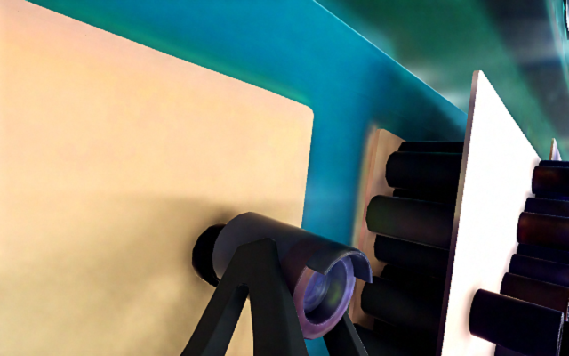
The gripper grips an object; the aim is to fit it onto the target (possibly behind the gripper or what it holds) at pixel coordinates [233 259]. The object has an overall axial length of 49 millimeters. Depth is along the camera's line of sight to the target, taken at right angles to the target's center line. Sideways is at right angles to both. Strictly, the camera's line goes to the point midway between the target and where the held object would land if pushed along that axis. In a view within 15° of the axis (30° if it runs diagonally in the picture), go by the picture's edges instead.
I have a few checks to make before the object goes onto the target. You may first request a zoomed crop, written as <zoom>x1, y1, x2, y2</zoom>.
<zoom>190, 146, 400, 356</zoom>
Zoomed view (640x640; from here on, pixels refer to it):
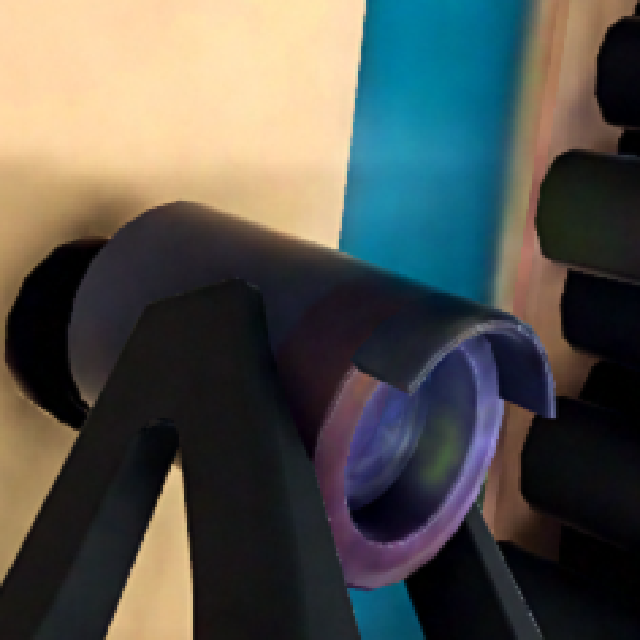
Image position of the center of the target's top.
x=131, y=344
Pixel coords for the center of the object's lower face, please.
x=166, y=312
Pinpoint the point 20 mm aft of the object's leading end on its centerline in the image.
x=266, y=364
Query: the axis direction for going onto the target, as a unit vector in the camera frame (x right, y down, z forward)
[-0.71, -0.08, 0.70]
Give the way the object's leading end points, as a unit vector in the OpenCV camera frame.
[-0.67, -0.15, 0.72]
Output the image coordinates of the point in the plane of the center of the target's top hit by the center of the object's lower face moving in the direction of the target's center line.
x=159, y=309
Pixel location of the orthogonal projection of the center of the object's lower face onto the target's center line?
x=139, y=348
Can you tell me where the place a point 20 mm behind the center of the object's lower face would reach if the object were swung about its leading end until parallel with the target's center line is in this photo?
x=272, y=352
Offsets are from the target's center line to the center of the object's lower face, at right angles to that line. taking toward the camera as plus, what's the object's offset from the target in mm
-2.0 mm
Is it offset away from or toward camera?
Away
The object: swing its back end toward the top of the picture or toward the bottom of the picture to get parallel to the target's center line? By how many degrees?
4 deg up
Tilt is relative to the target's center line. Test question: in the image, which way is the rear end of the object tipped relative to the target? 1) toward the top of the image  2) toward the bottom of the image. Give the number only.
2
